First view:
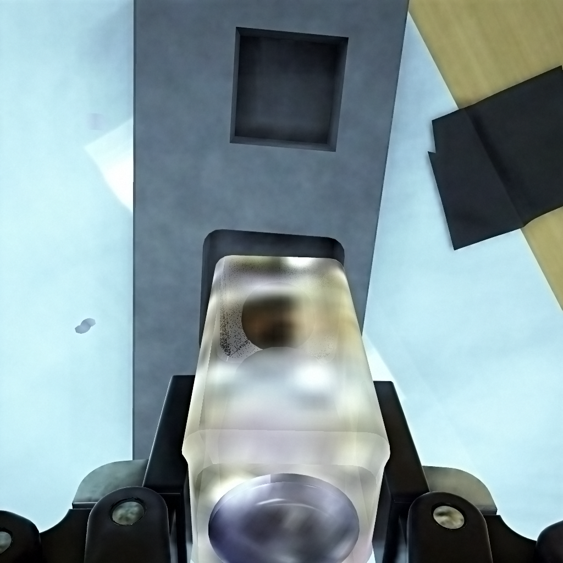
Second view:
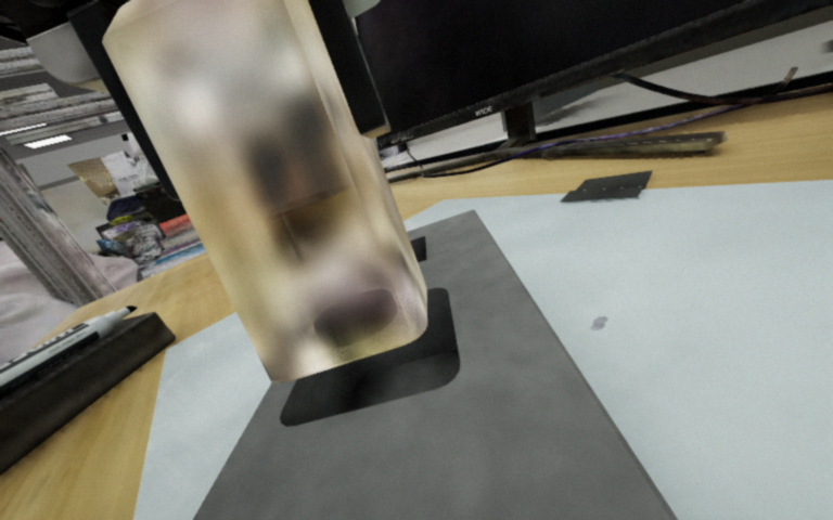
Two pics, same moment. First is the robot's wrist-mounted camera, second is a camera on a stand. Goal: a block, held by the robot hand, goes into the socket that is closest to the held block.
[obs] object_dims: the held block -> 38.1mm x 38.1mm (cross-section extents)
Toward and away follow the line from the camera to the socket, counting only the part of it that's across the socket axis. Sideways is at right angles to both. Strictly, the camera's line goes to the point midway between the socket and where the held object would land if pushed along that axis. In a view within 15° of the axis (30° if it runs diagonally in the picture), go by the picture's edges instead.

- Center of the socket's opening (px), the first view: (270, 300)
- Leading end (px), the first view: (278, 311)
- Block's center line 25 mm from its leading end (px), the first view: (279, 359)
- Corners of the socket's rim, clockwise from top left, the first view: (203, 227), (346, 238), (330, 367), (198, 358)
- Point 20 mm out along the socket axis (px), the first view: (270, 325)
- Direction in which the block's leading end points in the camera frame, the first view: [-0.02, -0.47, 0.88]
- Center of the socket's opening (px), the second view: (376, 343)
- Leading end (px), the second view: (361, 328)
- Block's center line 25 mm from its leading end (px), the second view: (325, 242)
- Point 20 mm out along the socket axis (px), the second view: (346, 280)
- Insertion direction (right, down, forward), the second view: [0.33, 0.87, 0.36]
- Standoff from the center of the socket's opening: 5 mm
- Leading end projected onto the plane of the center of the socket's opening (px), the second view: (368, 342)
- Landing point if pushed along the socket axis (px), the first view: (277, 305)
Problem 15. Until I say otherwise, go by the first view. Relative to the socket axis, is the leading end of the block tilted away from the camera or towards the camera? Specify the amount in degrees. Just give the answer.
10° towards
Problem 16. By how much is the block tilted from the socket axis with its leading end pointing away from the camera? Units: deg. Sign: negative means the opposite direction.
-10
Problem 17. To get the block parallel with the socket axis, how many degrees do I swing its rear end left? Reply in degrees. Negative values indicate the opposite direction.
0
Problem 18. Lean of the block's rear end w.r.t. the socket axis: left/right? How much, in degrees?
0°
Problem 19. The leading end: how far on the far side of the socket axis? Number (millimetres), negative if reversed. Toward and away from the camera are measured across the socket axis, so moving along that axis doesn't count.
2
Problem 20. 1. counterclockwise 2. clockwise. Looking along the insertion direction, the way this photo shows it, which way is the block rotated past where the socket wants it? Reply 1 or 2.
1
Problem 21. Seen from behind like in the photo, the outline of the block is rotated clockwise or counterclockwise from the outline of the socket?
counterclockwise
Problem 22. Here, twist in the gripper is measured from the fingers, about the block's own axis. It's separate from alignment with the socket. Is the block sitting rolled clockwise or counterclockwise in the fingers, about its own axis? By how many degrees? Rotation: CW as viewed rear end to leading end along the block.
1° clockwise
